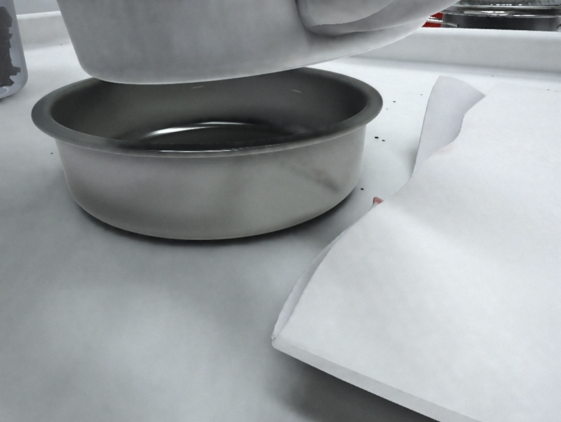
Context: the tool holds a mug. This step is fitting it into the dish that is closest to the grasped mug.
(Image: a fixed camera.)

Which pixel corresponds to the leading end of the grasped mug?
[254, 38]

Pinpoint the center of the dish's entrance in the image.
[214, 90]

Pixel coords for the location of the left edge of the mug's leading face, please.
[91, 64]

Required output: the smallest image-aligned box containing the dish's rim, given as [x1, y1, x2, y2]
[47, 63, 367, 142]

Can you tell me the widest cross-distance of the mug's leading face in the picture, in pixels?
347 px

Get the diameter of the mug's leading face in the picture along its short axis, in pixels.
59 px

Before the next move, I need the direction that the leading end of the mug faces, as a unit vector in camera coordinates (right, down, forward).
[0.13, 0.84, 0.53]

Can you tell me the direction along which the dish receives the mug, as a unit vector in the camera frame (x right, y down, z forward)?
[0.00, 0.87, 0.50]

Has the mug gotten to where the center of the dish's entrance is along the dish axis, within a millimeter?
No

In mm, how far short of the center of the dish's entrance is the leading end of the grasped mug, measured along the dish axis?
16.2 mm

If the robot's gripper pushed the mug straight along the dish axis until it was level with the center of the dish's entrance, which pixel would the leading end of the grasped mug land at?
[255, 103]

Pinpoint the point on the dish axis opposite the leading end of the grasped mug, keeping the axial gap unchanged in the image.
[210, 31]

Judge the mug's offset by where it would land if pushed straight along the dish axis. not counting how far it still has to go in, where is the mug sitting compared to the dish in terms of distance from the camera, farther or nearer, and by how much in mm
nearer, 16.2 mm

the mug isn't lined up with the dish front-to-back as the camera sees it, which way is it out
forward, toward the camera

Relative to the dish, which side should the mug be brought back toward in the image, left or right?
Left

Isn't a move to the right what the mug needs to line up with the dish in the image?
No

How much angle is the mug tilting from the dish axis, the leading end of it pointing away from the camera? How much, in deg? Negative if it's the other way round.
1

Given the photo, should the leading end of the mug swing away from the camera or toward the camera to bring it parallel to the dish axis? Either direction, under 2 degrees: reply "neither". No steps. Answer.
neither

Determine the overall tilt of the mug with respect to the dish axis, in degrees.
8 degrees
